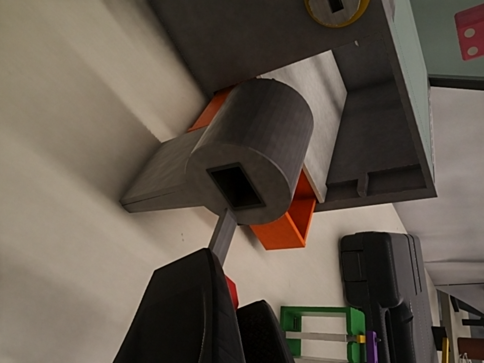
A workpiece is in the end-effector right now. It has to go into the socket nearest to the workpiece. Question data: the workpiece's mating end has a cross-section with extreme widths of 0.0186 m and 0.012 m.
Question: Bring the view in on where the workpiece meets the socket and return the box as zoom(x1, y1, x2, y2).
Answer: zoom(180, 170, 310, 300)
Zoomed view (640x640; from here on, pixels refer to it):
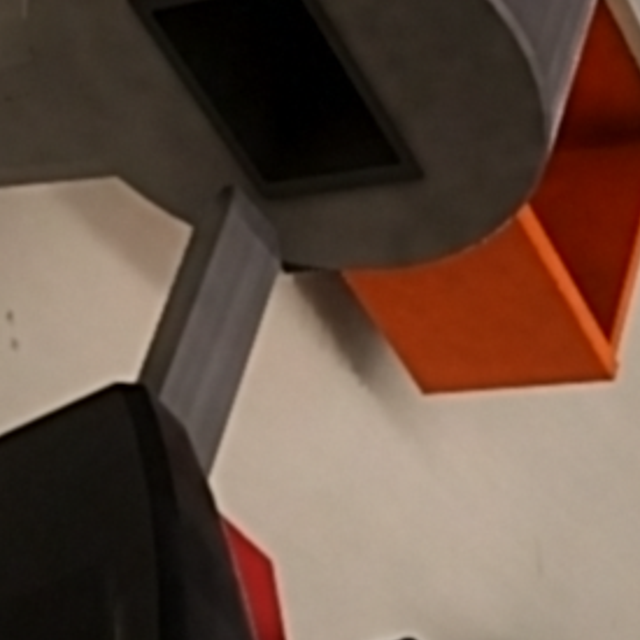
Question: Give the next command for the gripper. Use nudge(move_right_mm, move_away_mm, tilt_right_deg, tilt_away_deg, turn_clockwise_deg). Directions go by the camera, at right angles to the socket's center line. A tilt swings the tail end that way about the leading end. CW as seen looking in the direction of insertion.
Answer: nudge(-2.1, -0.3, -4, -5, 2)
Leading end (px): (251, 207)
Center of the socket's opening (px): (277, 88)
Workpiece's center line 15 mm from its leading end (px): (193, 370)
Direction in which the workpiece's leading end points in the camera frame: [0.27, -0.75, 0.60]
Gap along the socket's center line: 12.2 mm
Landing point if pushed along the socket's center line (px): (299, 100)
